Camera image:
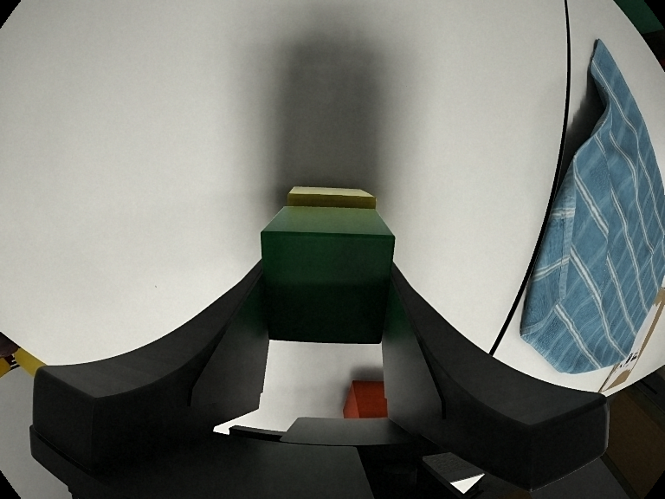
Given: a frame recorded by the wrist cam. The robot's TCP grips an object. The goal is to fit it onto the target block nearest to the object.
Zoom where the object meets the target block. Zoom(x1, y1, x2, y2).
zoom(250, 150, 450, 350)
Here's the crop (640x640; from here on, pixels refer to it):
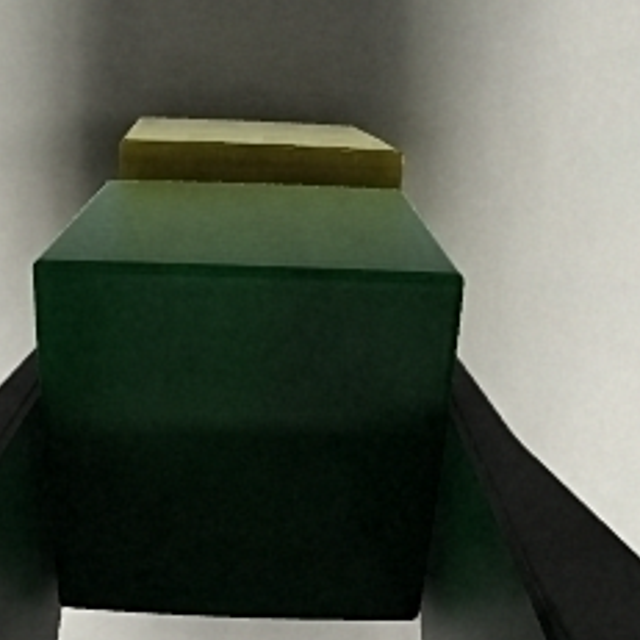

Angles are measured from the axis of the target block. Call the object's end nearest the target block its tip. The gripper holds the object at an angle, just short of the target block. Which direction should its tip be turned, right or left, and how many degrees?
Left, 5 degrees

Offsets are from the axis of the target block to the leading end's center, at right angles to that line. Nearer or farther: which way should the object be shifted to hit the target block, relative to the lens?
Nearer

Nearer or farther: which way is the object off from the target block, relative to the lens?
Farther

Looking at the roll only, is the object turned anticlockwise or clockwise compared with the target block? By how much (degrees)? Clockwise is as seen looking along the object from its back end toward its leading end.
Anticlockwise, 1°

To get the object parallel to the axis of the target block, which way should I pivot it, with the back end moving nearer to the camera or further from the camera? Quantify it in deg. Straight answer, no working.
Nearer, 1°

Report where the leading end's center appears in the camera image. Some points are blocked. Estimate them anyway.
(250, 323)

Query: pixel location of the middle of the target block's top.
(256, 283)

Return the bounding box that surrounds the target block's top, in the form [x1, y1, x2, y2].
[116, 138, 406, 414]

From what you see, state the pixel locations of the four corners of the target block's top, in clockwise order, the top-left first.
(117, 138), (406, 150), (381, 414), (116, 409)

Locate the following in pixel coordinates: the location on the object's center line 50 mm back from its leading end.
(242, 463)

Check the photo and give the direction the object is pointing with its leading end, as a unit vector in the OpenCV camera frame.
[0.01, -0.34, 0.94]

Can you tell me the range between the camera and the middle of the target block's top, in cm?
15.7 cm

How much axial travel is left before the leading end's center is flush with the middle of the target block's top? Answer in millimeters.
5.2 mm

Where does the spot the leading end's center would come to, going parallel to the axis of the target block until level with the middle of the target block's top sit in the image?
(249, 314)

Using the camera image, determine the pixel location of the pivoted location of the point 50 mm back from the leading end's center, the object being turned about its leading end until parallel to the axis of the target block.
(274, 449)
